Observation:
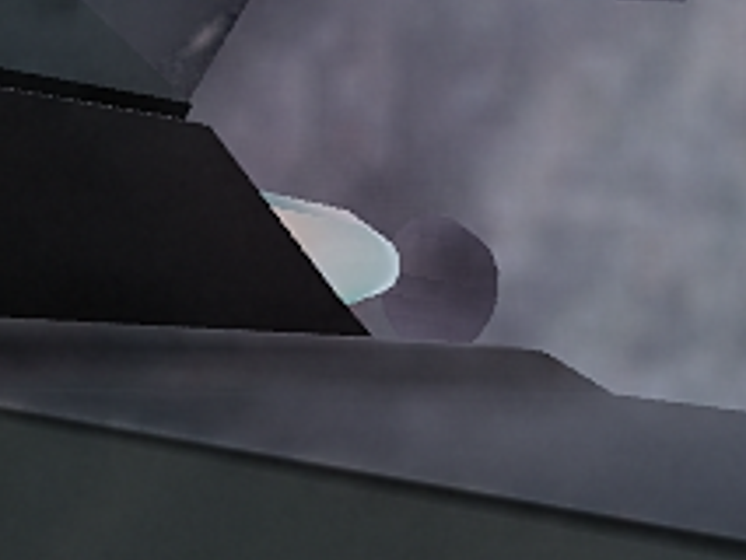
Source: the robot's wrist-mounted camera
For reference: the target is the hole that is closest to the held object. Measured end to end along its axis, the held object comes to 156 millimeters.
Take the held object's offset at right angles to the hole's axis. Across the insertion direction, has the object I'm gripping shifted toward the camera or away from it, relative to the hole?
It has shifted away from the camera.

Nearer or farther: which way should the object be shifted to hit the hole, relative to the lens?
Nearer

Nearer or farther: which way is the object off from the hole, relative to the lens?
Farther

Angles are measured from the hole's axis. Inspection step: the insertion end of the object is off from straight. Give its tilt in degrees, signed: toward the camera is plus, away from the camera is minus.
4°
